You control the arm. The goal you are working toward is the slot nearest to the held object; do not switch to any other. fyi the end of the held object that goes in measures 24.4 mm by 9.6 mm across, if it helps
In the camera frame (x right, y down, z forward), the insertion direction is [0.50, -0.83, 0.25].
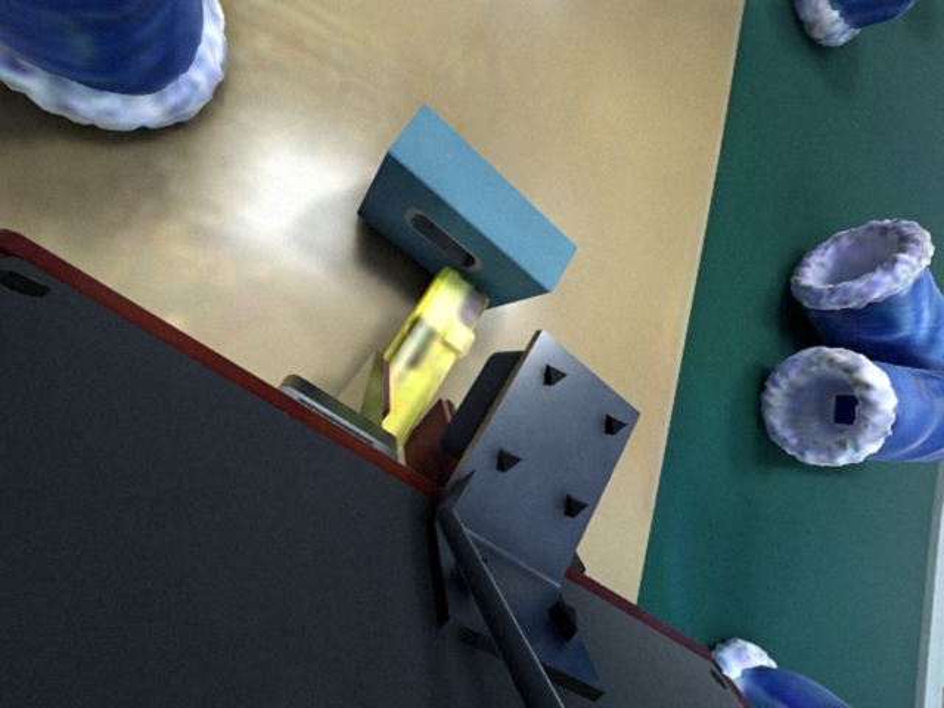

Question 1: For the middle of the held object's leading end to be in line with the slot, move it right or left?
left
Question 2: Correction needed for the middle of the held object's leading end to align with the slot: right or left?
left
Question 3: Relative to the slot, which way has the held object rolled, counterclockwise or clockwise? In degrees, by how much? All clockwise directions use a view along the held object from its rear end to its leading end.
clockwise, 2 degrees
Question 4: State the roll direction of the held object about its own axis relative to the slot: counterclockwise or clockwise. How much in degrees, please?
clockwise, 2 degrees
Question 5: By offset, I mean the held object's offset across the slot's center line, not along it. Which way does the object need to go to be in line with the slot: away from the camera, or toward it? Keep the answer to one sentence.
It needs to go toward the camera.
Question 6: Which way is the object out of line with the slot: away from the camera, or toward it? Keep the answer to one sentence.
It is out of line away from the camera.
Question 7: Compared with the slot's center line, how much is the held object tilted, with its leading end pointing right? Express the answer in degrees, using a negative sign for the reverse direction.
-1
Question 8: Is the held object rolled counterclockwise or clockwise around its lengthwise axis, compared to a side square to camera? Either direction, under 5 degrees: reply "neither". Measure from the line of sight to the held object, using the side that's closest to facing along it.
clockwise
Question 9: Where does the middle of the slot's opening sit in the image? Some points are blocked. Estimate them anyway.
(443, 242)
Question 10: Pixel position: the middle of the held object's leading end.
(467, 283)
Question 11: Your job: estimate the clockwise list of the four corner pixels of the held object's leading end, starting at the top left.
(441, 267), (449, 263), (492, 298), (483, 301)
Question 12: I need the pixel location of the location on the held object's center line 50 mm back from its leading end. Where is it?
(403, 384)
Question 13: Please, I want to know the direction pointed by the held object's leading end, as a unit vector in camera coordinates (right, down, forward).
[0.49, -0.83, 0.25]
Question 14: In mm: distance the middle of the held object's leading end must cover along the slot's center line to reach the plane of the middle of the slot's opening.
2.3 mm
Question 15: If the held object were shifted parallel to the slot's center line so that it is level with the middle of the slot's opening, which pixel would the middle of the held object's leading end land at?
(469, 278)
